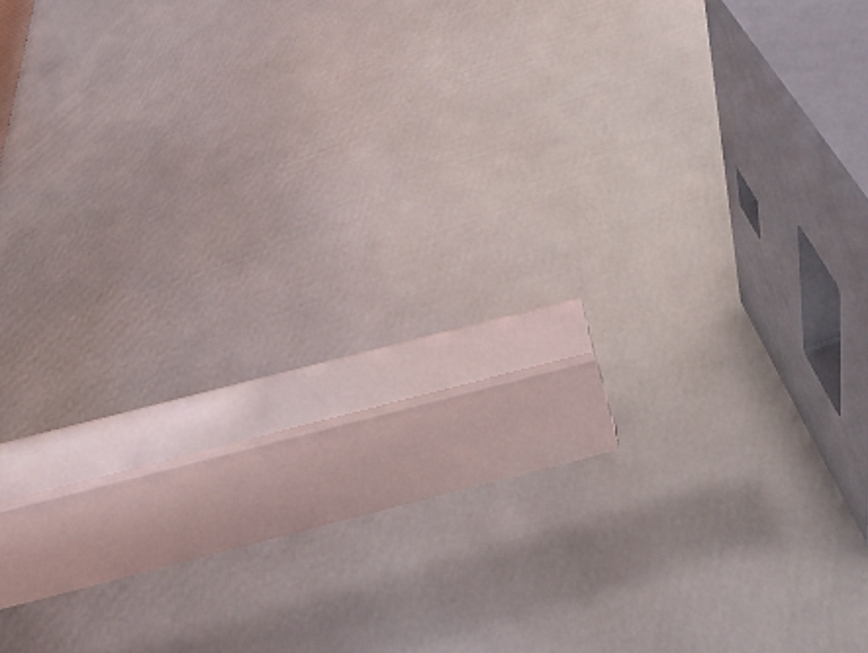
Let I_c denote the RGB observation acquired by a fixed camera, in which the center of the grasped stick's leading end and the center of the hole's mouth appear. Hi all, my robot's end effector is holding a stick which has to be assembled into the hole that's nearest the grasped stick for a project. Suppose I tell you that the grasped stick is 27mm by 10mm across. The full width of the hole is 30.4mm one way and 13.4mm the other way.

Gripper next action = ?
Tilt the stick's tail end 5 deg down in the image, pivoting on its leading end. Turn it 7 deg counterclockwise, as seen from its tail end. Move the stick 3 mm down in the image and 4 mm away from the camera. Then push it straight in.

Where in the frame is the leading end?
[601, 377]

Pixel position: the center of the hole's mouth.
[819, 324]

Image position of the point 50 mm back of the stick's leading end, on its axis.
[247, 467]

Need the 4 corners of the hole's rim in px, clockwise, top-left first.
[797, 221], [840, 289], [840, 419], [803, 352]

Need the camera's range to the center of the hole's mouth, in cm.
14.1 cm

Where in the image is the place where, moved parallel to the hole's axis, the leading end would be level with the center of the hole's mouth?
[818, 303]
